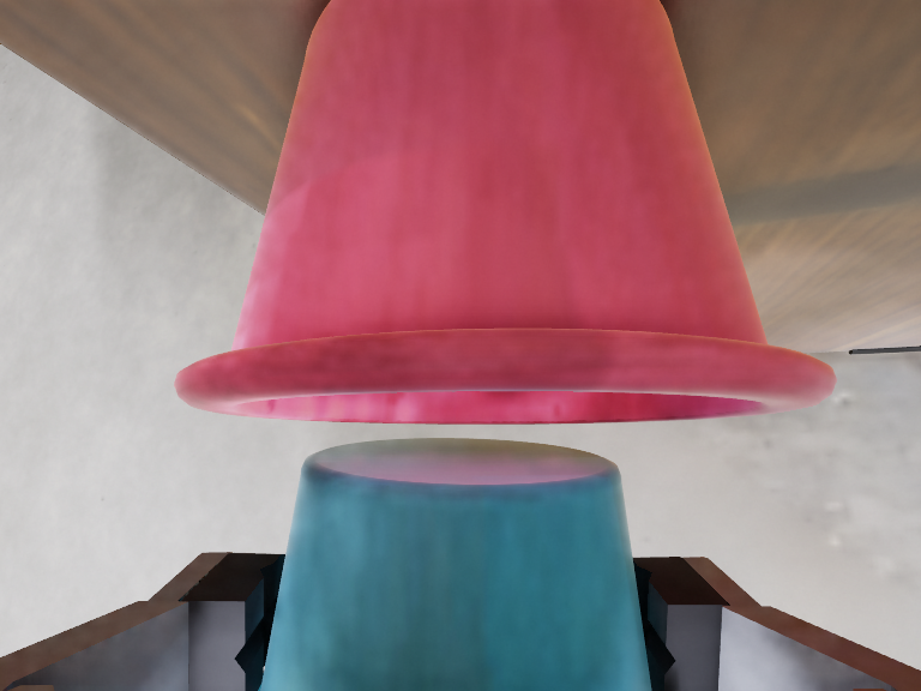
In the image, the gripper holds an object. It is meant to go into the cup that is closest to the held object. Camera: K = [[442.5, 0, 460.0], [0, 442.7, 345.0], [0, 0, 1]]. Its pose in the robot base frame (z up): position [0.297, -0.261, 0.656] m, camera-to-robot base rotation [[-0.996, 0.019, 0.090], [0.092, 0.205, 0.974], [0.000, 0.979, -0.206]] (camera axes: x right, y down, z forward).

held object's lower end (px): [461, 454]
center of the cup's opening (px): [489, 415]
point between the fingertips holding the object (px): [456, 586]
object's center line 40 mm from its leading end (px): [456, 680]
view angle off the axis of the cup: 87°
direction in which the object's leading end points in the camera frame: [0.02, -1.00, 0.10]
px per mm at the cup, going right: 7.6
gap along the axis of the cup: 6 mm
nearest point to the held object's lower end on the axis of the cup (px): [490, 461]
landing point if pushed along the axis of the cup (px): [461, 422]

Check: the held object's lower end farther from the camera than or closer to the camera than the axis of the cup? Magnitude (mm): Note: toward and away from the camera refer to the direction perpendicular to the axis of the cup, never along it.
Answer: Can't tell exactly from this view: somewhere between 25 mm farther and 36 mm farther. A closer look or another angle would help.

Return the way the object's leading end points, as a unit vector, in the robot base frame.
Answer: [-0.03, -0.11, -0.99]

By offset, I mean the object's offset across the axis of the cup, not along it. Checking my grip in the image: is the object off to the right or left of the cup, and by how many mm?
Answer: Left, 4 mm

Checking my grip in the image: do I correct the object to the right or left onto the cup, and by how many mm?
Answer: Right, 4 mm

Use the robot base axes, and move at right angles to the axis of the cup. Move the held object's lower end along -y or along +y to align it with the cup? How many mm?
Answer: Unclear from this view: somewhere between 36 mm -y and 24 mm -y. A closer look or another angle would help.

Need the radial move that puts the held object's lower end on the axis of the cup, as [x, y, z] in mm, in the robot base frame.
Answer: [-6.2, -26.4, 0.0]

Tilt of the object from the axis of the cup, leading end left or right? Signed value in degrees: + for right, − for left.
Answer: 1

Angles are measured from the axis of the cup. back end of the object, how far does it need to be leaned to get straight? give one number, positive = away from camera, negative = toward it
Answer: -6°

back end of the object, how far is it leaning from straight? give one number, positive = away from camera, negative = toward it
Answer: +6°

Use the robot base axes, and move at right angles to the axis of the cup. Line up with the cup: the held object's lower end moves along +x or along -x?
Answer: -x
